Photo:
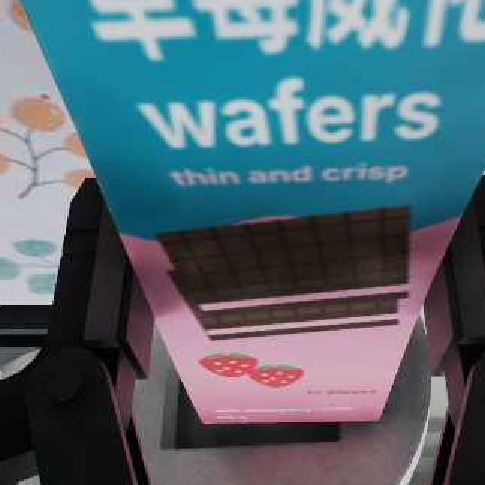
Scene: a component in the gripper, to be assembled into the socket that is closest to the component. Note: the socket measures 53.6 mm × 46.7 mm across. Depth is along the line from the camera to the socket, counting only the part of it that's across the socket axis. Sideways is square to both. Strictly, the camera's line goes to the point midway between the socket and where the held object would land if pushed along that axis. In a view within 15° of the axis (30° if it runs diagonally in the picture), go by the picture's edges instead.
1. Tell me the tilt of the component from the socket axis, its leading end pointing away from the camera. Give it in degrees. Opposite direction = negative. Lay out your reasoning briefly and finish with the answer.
Leading end at (290, 346)
50 mm back along its center line: (290, 285)
If it were straight, that would be at (264, 283)
The difference has a component of 12.9 px nearer to the camera
At about 3.75 px/mm, that's 12.9 / 3.75 = 3.4 mm
Its tail end leans asin(3.4 / 50) = 4° that way, so its leading end points further from the camera
Final answer: 4
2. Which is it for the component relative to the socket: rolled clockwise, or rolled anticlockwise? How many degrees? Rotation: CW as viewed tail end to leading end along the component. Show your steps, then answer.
Across its leading end, its midline runs from (205, 347) to (375, 345)
Matched to the socket, that would run from (205, 347) to (375, 344)
So it's rolled about 0°
Final answer: 0°
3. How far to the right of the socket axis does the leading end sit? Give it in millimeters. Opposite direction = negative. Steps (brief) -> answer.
Leading end at (290, 346), socket at (251, 365)
Gap along the axis ≈ 4.6 mm
Pushed straight in, it lands at (292, 351)
Its miss has a component of 43.7 px to the right
Scale that way ≈ 3.29 px/mm
Offset = 43.7 / 3.29 = 13.3 mm
Final answer: 13.3
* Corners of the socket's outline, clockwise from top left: (171, 298), (334, 287), (342, 442), (160, 450)
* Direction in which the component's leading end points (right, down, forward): [0.00, 0.54, 0.84]
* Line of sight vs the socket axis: 19°
